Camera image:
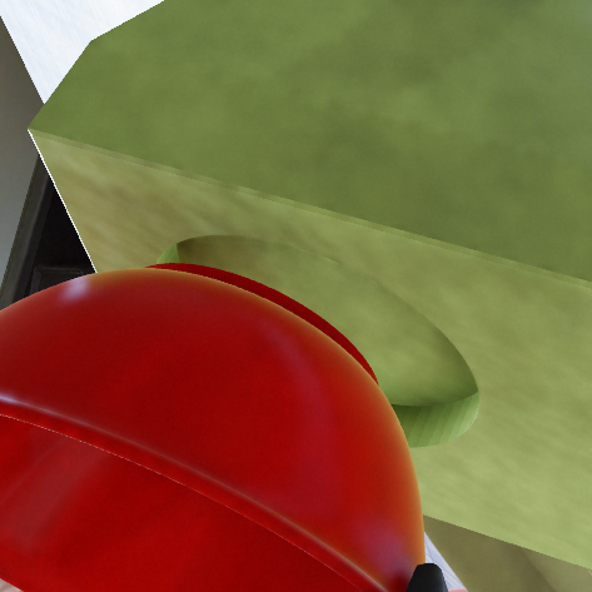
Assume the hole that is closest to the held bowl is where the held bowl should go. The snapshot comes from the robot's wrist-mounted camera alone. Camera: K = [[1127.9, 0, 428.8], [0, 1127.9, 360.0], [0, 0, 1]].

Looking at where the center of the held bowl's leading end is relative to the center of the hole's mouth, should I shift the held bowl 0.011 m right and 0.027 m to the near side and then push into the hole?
No. That move goes the wrong way. Shift the held bowl 0.011 m right and 0.027 m to the far side. Then slide it straight in.
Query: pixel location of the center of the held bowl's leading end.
[250, 353]
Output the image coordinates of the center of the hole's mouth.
[313, 352]
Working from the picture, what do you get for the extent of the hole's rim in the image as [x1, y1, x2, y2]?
[151, 235, 479, 447]
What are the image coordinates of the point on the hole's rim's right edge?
[468, 429]
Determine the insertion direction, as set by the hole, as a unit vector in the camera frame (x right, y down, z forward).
[0.34, -0.81, 0.48]
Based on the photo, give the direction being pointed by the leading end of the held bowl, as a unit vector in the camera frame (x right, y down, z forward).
[0.33, -0.81, 0.49]
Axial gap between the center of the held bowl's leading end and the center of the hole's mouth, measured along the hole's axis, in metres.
0.020 m
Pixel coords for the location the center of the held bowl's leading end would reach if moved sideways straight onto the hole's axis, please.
[276, 427]
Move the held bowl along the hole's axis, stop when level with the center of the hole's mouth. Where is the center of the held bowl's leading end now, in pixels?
[292, 273]
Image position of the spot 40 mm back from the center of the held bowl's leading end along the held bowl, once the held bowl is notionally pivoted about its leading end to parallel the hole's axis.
[155, 534]
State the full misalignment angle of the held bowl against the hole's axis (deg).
1°
